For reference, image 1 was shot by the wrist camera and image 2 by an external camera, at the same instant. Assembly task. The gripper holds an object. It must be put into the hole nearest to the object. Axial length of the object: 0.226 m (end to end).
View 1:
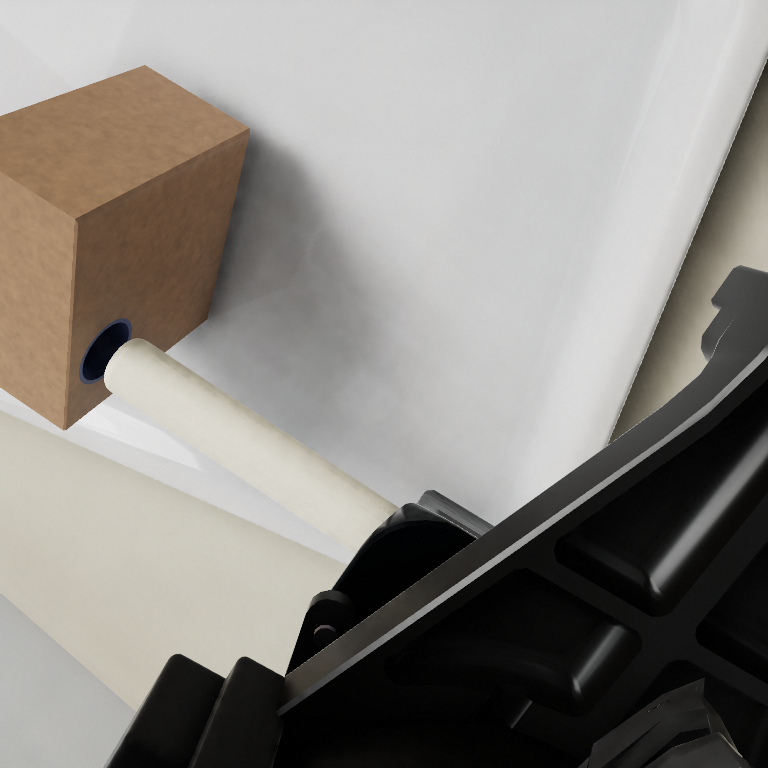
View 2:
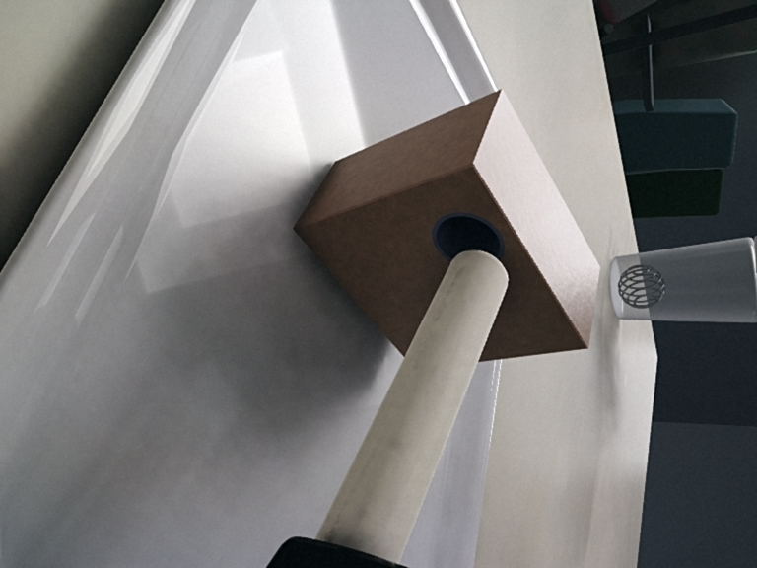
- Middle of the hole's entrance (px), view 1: (106, 351)
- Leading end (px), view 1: (119, 359)
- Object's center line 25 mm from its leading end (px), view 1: (209, 419)
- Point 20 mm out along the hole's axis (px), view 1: (174, 396)
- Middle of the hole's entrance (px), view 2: (467, 242)
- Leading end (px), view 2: (481, 268)
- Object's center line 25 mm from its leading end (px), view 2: (446, 347)
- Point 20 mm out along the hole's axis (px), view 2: (446, 302)
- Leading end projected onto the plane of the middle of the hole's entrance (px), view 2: (487, 251)
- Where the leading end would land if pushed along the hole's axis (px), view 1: (98, 345)
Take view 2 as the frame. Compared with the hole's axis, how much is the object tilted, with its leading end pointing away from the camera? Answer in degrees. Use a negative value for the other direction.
1
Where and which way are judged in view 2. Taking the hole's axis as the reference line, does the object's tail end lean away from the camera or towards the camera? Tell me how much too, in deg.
1° towards
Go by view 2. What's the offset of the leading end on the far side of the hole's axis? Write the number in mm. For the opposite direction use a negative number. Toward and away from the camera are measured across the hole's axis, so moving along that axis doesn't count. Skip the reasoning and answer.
1
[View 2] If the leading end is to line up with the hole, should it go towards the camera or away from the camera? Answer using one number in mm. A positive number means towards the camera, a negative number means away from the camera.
1
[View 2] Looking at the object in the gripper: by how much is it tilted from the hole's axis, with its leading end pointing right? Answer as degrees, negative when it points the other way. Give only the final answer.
4
